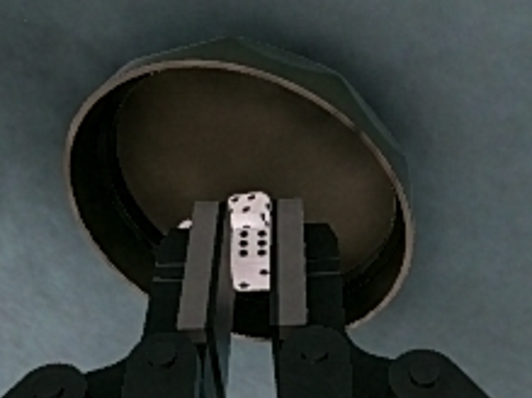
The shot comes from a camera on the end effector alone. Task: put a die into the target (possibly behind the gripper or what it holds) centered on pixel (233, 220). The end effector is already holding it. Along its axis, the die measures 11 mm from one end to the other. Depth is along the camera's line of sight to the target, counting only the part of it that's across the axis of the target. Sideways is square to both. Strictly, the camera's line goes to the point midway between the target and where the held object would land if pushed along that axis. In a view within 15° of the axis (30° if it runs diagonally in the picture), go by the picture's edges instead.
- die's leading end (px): [254, 238]
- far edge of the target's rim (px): [189, 319]
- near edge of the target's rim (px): [292, 89]
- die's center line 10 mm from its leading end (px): [254, 275]
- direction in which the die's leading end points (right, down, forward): [-0.04, -0.79, 0.61]
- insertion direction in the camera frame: [0.22, -0.65, 0.73]
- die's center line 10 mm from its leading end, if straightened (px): [241, 268]
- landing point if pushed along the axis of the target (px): [261, 224]

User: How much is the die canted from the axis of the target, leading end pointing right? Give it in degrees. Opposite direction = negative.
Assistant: -18

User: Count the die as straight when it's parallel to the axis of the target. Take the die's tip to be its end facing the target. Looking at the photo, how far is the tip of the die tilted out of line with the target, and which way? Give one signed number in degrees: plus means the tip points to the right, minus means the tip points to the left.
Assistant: -18°

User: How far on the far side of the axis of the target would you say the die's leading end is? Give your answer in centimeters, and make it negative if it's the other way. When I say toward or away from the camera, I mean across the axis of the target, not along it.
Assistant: -0.26
